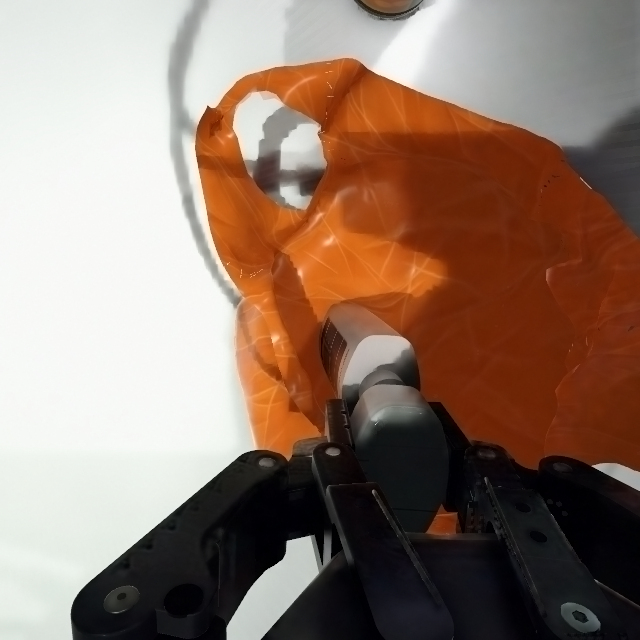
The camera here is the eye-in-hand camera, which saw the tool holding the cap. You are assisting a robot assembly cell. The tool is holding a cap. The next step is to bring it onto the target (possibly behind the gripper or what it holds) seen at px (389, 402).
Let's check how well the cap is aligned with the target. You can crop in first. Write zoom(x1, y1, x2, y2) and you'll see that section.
zoom(290, 320, 520, 550)
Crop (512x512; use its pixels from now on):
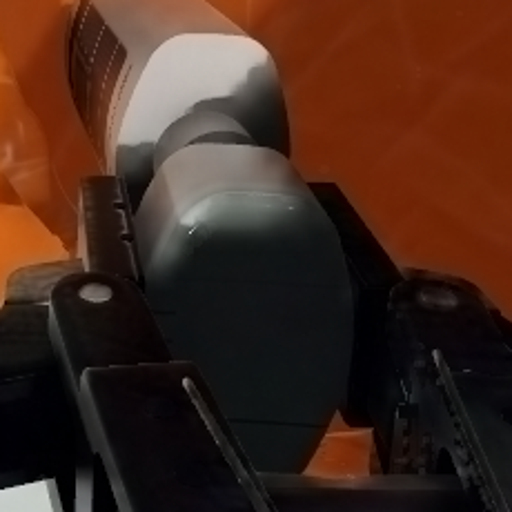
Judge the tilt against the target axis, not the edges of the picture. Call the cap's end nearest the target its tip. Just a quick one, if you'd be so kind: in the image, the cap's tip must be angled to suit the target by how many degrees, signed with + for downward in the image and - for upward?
+2°
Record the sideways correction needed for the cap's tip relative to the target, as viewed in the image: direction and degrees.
Left, 4°
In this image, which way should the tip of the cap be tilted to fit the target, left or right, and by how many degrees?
Left, 4 degrees
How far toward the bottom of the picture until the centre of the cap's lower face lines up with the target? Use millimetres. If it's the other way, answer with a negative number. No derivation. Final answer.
-12
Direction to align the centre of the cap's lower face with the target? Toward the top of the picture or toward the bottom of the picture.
Up
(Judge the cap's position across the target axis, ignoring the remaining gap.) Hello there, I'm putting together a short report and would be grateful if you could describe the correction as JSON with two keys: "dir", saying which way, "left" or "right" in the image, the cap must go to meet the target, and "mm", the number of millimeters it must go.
{"dir": "right", "mm": 3}
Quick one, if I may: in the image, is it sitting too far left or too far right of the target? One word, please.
left
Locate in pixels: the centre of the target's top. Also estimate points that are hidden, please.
[220, 183]
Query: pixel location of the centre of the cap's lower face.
[217, 280]
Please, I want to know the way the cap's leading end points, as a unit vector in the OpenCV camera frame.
[-0.03, -0.20, 0.98]
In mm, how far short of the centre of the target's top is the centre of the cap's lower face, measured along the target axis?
9 mm
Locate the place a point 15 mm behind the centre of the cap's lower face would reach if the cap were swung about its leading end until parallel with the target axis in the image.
[244, 328]
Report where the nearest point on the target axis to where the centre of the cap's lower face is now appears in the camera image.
[235, 204]
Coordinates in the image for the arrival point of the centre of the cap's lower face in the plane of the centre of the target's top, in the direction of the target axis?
[203, 255]
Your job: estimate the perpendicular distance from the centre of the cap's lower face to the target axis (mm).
13
